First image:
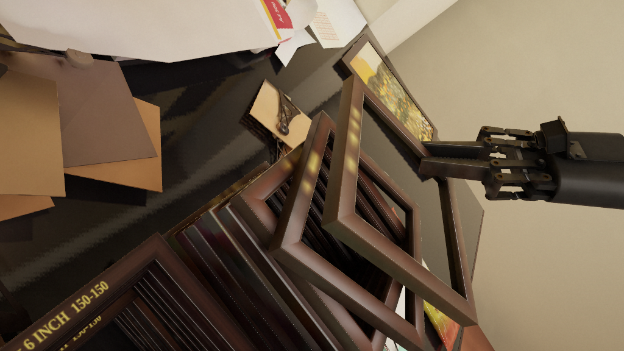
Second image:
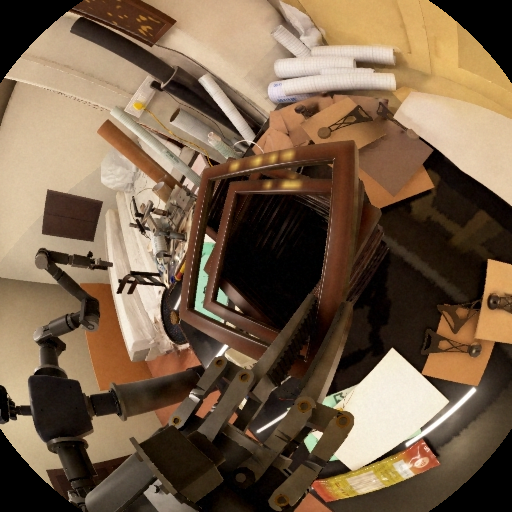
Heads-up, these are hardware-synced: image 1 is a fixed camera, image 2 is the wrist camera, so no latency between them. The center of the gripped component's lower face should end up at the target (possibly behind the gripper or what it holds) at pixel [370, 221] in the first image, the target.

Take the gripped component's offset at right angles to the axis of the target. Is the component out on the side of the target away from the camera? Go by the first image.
Yes
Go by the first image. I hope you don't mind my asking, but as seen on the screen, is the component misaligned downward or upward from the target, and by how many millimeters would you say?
Upward, 9 mm
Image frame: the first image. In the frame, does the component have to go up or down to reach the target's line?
It has to go down in the frame.
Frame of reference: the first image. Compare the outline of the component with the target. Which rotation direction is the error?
Counterclockwise
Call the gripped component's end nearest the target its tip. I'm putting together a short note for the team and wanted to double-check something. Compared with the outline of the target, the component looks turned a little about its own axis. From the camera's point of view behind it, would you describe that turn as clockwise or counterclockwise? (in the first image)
Counterclockwise
